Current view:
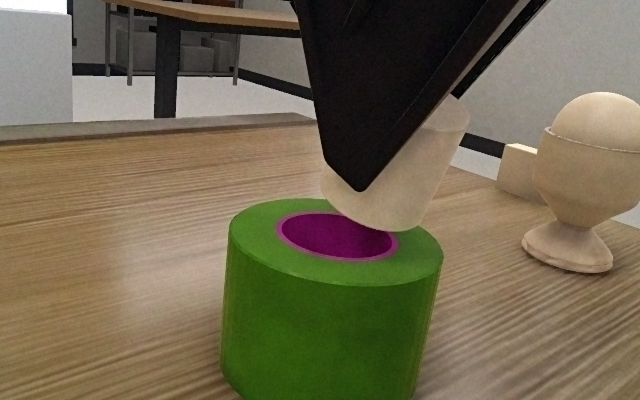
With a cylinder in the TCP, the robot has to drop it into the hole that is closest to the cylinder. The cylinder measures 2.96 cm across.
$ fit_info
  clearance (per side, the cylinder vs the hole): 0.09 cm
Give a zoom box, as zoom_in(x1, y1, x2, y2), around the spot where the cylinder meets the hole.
zoom_in(260, 70, 520, 330)
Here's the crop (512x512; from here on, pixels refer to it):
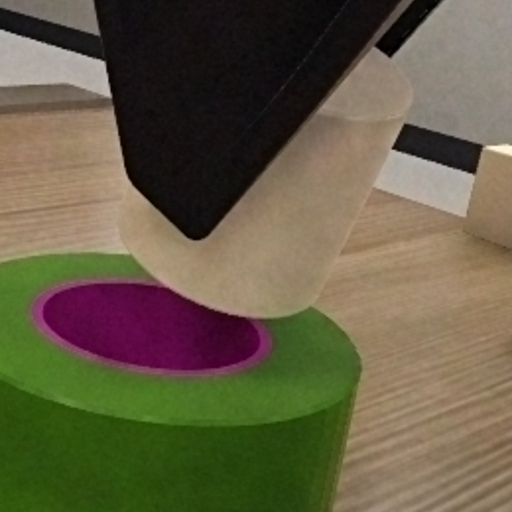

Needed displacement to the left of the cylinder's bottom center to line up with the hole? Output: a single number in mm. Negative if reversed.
7.8

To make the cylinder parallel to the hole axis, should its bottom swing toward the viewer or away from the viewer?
Toward

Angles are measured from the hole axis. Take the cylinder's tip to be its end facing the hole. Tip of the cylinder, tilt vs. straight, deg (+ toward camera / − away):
-15.2°

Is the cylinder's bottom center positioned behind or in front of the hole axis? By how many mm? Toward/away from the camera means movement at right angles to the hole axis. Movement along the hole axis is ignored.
In front, 2.4 mm

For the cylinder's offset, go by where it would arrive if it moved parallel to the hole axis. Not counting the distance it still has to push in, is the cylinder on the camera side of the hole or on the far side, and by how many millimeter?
On the camera side, 2.4 mm.

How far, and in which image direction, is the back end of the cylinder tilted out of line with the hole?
11.1° to the right

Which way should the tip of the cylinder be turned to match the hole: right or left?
Right

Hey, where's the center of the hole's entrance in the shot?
x=151, y=322

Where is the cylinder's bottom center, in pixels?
x=219, y=249

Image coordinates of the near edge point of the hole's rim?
x=141, y=366

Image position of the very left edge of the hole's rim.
x=42, y=306

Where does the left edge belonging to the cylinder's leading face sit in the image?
x=115, y=215

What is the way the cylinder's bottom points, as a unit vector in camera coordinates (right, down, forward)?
[-0.28, 0.78, 0.56]

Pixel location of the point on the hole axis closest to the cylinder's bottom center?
x=163, y=235

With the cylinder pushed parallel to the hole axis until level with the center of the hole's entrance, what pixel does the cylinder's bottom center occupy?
x=205, y=337
